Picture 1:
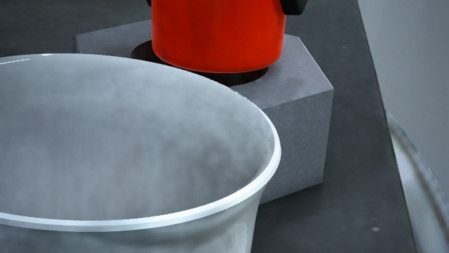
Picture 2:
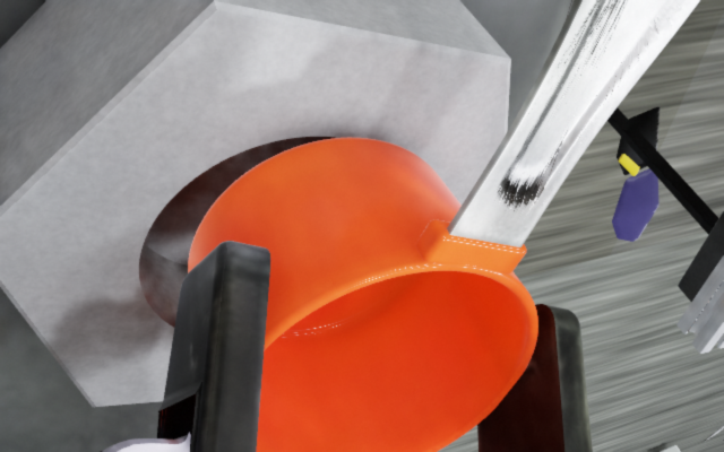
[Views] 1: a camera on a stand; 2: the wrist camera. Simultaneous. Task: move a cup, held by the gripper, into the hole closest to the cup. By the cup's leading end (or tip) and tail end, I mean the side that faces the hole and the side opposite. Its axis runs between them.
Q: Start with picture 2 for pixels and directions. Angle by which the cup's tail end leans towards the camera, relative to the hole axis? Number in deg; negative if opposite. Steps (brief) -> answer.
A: If it were straight, the cup would be seen about 50° from end-on
It's seen about 46° from end-on
Its tail end leans 50 - 46 = 4° towards the camera, so its leading end points away from the camera
So: 4
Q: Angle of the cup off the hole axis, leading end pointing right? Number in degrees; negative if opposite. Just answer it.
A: 0
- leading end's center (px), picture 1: (216, 54)
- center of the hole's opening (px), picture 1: (199, 60)
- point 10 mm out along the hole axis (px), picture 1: (201, 36)
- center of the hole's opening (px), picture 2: (284, 250)
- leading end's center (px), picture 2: (320, 242)
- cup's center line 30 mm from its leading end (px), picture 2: (375, 363)
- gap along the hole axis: 1.9 mm
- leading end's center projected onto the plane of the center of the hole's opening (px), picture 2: (317, 235)
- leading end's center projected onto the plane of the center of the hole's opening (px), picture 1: (216, 59)
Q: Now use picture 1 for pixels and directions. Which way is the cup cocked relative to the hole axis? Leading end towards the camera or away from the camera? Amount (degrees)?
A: towards, 4°
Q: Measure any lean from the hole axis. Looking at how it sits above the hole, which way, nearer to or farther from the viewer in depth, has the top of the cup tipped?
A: Away from the viewer
